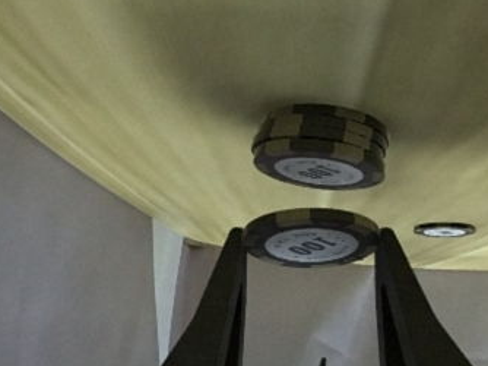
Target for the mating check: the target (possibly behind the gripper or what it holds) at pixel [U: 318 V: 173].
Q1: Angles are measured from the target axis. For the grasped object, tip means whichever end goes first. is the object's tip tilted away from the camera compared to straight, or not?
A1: yes

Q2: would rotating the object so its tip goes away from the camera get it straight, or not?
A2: no

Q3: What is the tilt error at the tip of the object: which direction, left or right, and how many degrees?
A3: Left, 7°

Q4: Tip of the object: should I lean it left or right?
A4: Right.
